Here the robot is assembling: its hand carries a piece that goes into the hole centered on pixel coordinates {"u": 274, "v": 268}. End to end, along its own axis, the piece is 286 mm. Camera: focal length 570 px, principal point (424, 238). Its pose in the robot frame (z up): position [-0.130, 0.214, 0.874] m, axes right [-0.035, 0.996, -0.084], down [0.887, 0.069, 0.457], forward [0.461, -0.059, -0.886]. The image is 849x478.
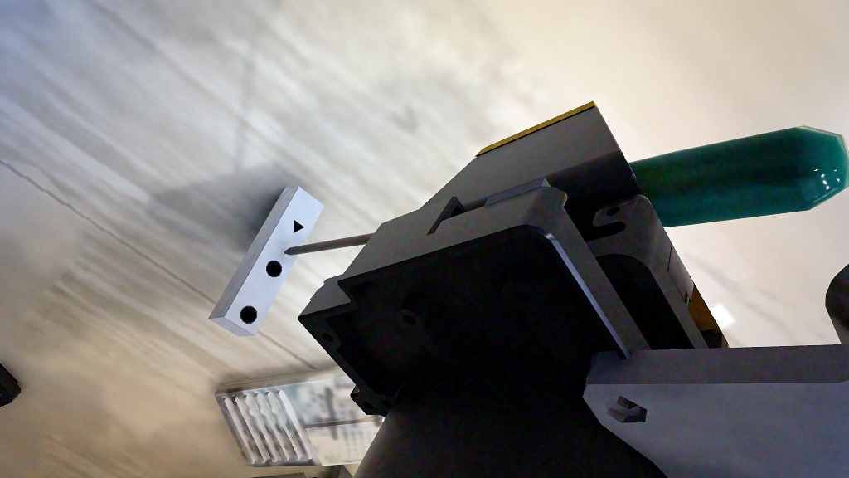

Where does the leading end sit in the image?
(284, 252)

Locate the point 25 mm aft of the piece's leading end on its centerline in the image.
(303, 249)

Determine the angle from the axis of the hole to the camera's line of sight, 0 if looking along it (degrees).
27.3

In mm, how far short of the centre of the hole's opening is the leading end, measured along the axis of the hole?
1.2 mm

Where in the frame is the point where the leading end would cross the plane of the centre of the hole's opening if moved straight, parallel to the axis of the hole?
(283, 252)

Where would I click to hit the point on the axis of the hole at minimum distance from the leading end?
(275, 268)

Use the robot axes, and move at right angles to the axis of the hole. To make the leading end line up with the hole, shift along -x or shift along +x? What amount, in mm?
5.9 mm +x

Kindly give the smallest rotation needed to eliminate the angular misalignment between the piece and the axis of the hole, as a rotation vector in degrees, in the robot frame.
[-3, -3, 1]

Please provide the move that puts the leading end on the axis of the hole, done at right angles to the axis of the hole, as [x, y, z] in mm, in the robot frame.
[5.9, -3.4, 9.9]

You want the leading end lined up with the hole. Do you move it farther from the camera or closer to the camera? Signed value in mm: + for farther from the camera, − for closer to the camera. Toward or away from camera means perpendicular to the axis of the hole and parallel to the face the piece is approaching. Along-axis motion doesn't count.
-9.0

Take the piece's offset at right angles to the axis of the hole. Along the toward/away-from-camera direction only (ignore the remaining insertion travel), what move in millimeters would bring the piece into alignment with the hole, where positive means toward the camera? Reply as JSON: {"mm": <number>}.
{"mm": 9.0}

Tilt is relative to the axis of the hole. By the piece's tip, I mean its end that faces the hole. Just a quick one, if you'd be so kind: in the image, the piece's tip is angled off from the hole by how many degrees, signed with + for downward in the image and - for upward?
-2.8°

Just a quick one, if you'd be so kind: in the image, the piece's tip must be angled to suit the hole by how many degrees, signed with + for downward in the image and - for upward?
+2.8°

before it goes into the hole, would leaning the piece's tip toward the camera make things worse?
no

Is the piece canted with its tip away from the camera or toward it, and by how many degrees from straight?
Tip away from the camera, 3.3°
